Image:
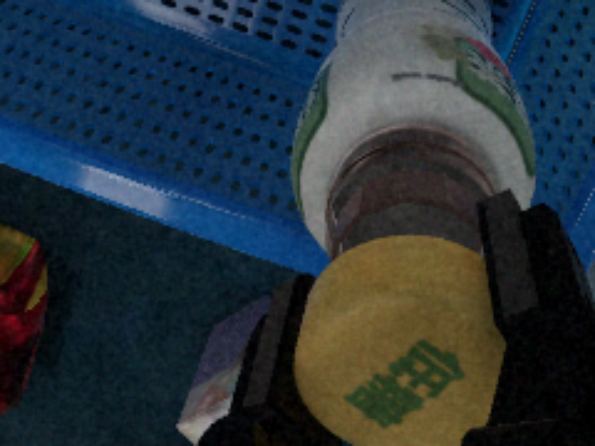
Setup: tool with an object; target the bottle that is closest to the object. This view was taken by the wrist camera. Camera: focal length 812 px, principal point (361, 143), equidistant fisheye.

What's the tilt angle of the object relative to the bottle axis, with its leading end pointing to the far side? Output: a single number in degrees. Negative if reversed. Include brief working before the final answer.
If it were straight, the object would be seen about 36° from end-on
It's seen about 38° from end-on
Its back end leans 38 - 36 = 2° to the far side, so its leading end points to the near side
So: -2
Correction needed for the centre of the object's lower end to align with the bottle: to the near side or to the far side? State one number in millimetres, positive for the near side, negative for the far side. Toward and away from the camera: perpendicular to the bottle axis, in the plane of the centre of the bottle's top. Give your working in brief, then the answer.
Leading end at (412, 324), bottle at (412, 270)
Gap along the axis ≈ 18.4 mm
Pushed straight on, it lands at (413, 273)
Its miss has a component of 2.3 px to the far side
Scale that way ≈ 4.07 px/mm
Offset = 2.3 / 4.07 = 0.6 mm
So: 0.6
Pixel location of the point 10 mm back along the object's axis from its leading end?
(409, 359)
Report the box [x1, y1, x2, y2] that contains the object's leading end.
[306, 233, 519, 402]
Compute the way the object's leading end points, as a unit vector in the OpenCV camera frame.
[0.10, -0.43, 0.90]
